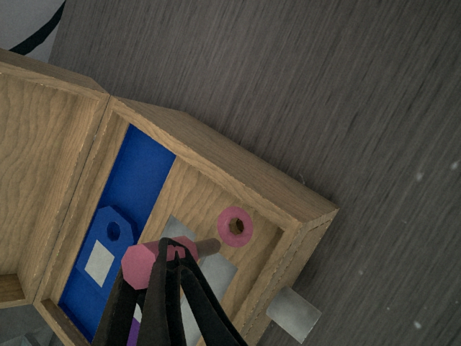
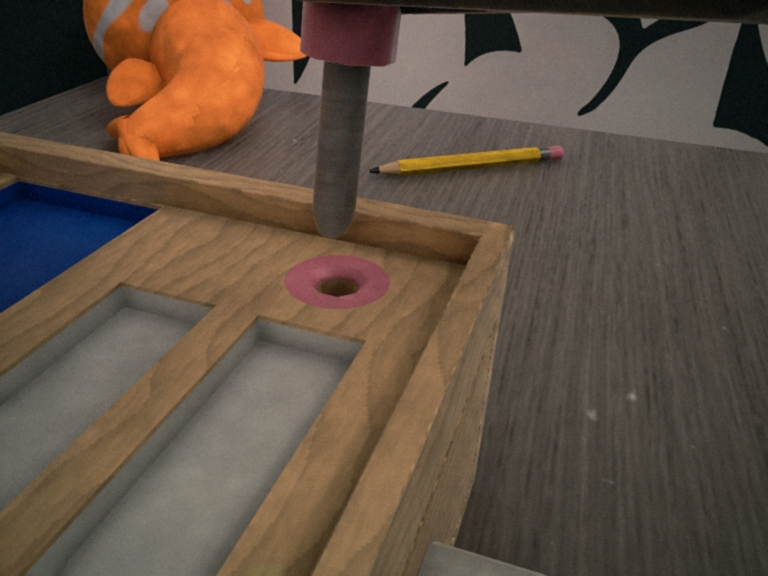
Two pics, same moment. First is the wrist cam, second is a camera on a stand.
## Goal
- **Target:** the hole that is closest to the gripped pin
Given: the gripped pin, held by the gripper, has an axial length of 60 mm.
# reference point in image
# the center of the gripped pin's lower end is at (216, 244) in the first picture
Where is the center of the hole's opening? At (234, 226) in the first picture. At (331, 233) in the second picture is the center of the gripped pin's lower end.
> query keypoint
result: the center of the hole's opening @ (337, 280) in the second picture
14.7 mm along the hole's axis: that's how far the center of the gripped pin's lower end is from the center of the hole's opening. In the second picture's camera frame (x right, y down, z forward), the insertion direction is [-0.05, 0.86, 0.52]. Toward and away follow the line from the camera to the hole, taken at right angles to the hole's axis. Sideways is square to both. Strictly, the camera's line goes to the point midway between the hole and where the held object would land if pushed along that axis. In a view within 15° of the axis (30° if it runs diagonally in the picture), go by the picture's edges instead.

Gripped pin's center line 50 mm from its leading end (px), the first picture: (156, 261)
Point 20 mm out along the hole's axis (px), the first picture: (214, 232)
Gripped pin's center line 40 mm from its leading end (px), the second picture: (352, 7)
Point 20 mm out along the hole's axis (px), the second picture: (338, 191)
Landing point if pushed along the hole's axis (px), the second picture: (331, 298)
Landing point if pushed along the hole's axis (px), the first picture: (231, 239)

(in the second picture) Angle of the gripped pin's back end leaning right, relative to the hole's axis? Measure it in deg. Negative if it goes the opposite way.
4

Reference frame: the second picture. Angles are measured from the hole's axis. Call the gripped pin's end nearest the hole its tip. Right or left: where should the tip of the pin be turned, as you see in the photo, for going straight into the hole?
right

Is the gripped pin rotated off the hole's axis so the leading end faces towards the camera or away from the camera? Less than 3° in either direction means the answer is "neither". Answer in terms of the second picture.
Towards

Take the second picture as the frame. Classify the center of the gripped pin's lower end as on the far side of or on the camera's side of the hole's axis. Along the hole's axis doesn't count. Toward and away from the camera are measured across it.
Camera's side

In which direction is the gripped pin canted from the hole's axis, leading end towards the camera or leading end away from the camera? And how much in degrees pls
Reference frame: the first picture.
Away, 6°

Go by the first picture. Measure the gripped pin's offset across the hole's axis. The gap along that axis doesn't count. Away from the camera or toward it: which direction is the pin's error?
Away from the camera.

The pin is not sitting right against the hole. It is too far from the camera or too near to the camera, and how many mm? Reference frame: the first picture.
Too far from the camera, by 4.6 mm.
